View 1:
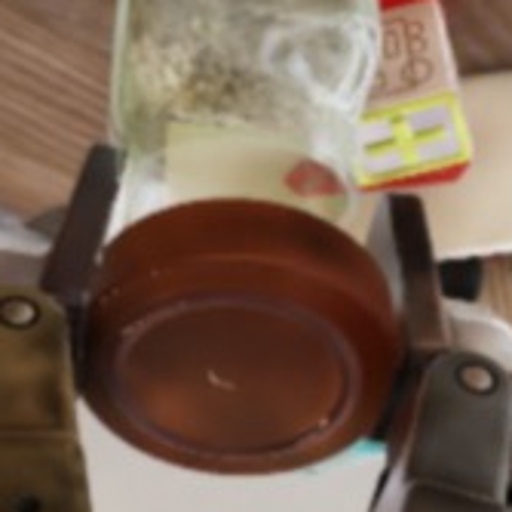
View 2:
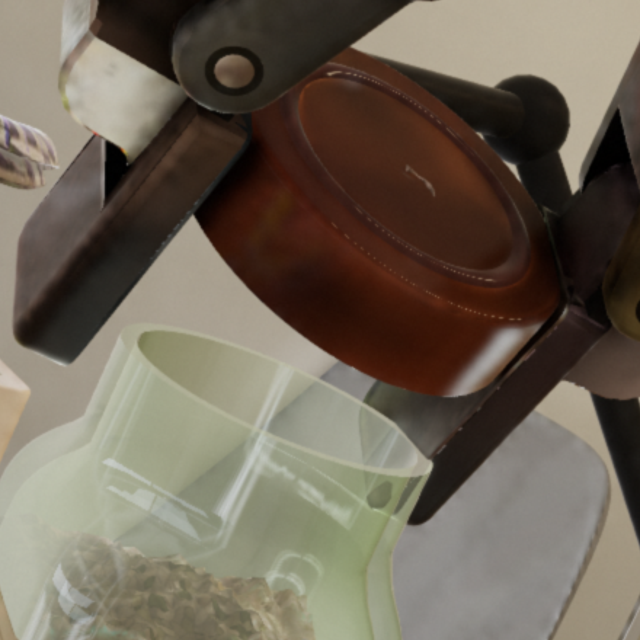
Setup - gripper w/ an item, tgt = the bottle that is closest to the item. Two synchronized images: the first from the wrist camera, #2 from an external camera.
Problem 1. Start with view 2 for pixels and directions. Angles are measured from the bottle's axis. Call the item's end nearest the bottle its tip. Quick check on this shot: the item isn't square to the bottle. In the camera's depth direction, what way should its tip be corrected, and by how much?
Toward the camera, 20°

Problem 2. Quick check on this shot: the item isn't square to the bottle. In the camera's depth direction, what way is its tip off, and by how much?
Away from the camera, 20°

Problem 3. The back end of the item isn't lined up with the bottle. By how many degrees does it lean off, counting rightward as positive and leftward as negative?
+14°
